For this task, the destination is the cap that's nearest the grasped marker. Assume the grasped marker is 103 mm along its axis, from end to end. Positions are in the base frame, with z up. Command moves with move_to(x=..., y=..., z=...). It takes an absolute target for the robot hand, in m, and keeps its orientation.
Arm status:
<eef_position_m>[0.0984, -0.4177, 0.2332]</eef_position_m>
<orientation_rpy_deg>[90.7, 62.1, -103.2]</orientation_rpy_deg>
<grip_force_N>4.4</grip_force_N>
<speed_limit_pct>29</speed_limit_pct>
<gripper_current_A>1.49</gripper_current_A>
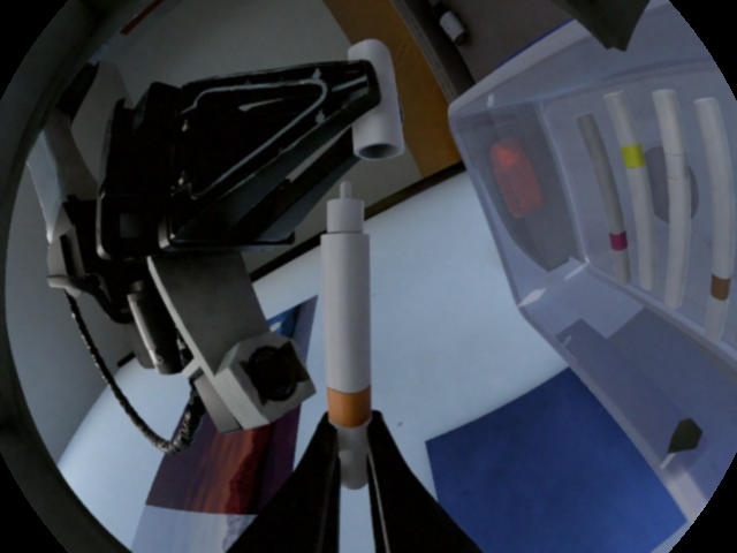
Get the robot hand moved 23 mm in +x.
move_to(x=0.1214, y=-0.4177, z=0.2332)
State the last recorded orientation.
[90.7, 62.1, -103.2]
